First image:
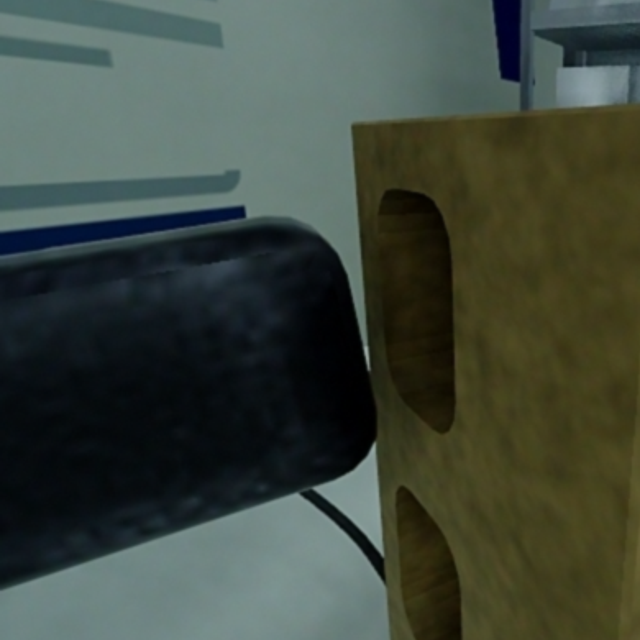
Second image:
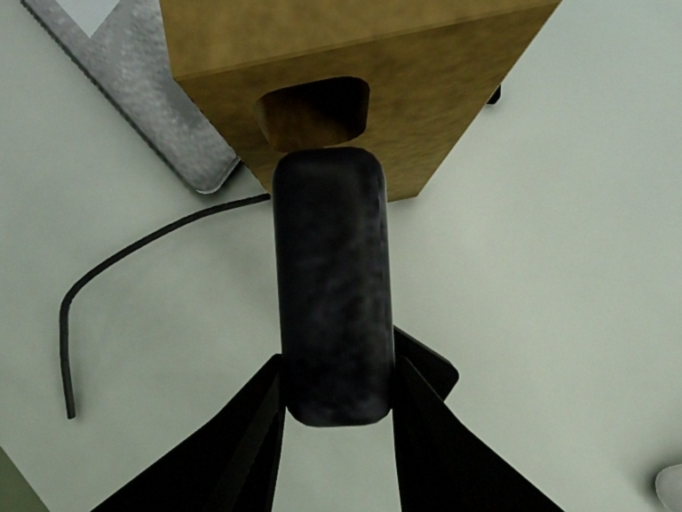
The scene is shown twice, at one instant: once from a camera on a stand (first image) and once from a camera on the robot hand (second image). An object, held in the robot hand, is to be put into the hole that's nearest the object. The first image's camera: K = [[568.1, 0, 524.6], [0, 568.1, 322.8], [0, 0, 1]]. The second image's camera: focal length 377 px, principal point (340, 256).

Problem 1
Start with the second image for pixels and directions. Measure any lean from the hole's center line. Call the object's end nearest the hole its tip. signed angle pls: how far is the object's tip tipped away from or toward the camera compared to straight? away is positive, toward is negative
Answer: -7°
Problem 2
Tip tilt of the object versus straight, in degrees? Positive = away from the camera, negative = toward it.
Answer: -7°
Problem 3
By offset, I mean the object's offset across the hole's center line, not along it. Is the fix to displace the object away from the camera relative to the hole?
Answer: No
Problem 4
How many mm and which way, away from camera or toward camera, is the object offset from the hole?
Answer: 1.8 mm away from the camera.
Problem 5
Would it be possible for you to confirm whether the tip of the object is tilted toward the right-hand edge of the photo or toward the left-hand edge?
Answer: It is tilted toward the right-hand edge.
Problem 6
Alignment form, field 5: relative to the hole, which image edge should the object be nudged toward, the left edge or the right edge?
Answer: Left edge
